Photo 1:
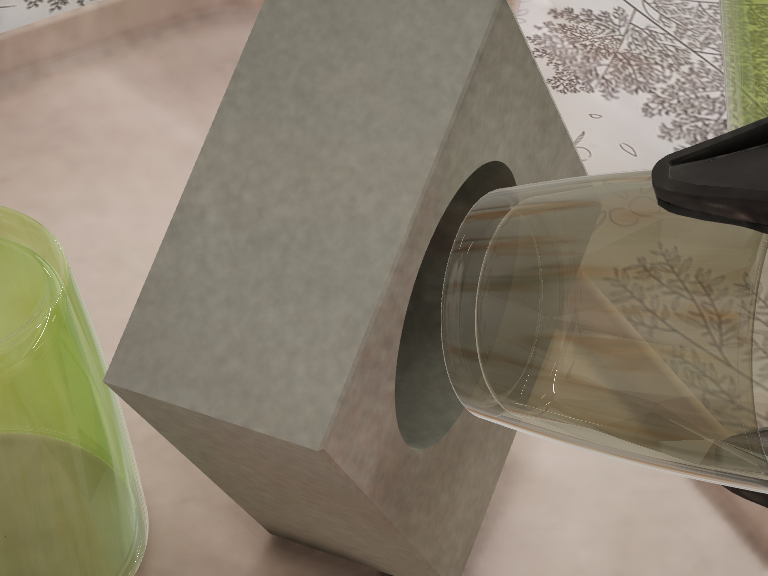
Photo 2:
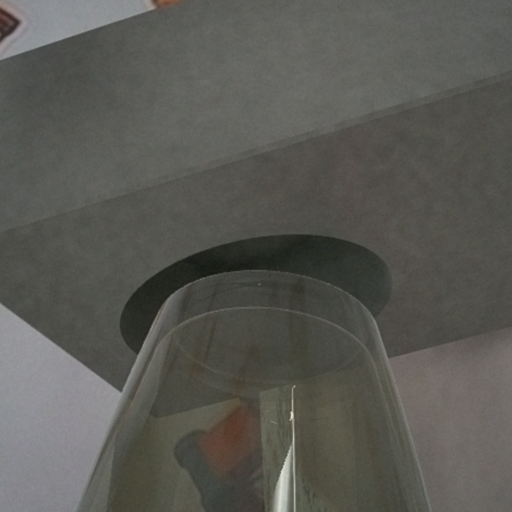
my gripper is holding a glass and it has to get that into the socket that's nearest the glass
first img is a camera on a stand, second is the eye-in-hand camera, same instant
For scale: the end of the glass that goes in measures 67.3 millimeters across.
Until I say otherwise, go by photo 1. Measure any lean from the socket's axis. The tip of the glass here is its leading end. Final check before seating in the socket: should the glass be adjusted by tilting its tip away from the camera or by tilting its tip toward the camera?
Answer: It should be adjusted by tilting its tip 9° toward the camera.
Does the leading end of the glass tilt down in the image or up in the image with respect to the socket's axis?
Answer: Down
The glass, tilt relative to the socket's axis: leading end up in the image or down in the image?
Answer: Down
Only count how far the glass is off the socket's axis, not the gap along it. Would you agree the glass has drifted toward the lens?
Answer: No
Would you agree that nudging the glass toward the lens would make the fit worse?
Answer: No
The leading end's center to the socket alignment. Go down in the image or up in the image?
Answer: Down
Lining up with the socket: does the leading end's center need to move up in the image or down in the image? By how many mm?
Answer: 2.7 mm down
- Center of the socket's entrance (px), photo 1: (459, 306)
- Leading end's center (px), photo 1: (492, 303)
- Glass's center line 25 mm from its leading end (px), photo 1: (589, 311)
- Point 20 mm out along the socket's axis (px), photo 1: (537, 329)
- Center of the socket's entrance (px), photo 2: (259, 315)
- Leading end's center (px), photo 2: (266, 334)
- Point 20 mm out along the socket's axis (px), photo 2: (273, 391)
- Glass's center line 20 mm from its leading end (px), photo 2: (261, 413)
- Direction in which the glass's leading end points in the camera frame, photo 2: [0.07, -0.72, 0.69]
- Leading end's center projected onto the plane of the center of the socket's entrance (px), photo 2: (261, 308)
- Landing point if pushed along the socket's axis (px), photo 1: (465, 295)
